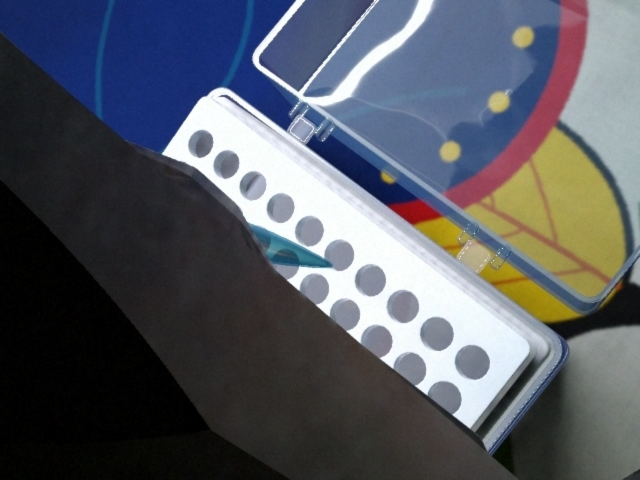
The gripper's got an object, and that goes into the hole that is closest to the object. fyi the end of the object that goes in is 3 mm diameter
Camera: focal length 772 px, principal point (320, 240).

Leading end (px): (330, 265)
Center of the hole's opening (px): (339, 255)
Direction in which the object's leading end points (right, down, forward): [0.37, 0.13, 0.92]
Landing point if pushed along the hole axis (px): (333, 266)
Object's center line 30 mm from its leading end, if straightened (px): (279, 250)

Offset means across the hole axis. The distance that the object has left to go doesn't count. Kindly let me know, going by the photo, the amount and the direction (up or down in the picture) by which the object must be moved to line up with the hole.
Up, 3.1 mm

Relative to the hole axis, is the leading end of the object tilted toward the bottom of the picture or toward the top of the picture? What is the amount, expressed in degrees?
0°

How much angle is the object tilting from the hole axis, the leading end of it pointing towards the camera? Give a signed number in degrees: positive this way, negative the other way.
0

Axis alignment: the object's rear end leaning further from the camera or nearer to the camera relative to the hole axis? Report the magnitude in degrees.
0°
